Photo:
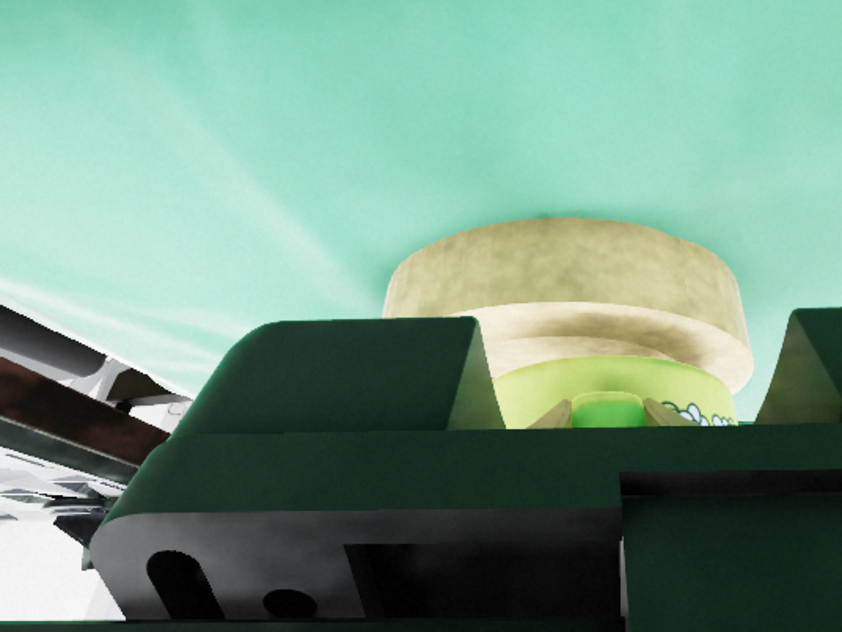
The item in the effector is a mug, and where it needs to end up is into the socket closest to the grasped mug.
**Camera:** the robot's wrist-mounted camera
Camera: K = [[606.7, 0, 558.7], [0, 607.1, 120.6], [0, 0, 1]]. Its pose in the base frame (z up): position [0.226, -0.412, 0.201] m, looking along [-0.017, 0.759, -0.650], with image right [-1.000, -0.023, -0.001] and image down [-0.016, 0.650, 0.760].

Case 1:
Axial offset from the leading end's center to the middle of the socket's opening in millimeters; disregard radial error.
12.1 mm
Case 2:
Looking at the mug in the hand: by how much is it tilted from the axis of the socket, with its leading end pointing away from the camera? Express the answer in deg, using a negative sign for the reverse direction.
0.5
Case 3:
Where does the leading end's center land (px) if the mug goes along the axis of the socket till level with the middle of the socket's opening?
x=600, y=361
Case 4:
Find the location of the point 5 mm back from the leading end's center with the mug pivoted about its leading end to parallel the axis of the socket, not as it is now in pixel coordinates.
x=603, y=414
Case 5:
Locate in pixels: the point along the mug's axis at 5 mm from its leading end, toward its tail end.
x=603, y=414
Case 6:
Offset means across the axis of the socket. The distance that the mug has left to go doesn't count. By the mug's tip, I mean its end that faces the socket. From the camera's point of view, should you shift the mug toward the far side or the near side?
The far side
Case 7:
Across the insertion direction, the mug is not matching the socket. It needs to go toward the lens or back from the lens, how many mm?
Back from the lens, 21.6 mm.
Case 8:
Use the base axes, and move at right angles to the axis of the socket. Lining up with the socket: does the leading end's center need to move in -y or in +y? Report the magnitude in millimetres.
+y, 22.4 mm
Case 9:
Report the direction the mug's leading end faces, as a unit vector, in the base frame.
[0.00, 0.01, -1.00]
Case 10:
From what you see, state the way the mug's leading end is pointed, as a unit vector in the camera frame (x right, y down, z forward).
[0.00, -0.75, 0.66]
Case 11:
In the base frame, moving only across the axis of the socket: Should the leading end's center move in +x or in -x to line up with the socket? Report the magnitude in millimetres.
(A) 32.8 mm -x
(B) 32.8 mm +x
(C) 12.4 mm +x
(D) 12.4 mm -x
C
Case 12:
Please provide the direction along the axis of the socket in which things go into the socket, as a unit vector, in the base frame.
[0.00, 0.00, -1.00]
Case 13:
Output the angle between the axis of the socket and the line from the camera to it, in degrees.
72.7 degrees
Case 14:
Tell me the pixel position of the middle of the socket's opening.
x=563, y=382
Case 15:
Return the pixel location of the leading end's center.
x=602, y=398
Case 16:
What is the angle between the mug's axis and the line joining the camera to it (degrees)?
73.6 degrees
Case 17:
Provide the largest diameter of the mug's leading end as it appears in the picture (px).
251 px
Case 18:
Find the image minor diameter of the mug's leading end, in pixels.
79 px
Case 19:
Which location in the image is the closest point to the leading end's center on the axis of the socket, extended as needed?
x=563, y=417
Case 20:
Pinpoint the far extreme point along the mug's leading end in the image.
x=600, y=432
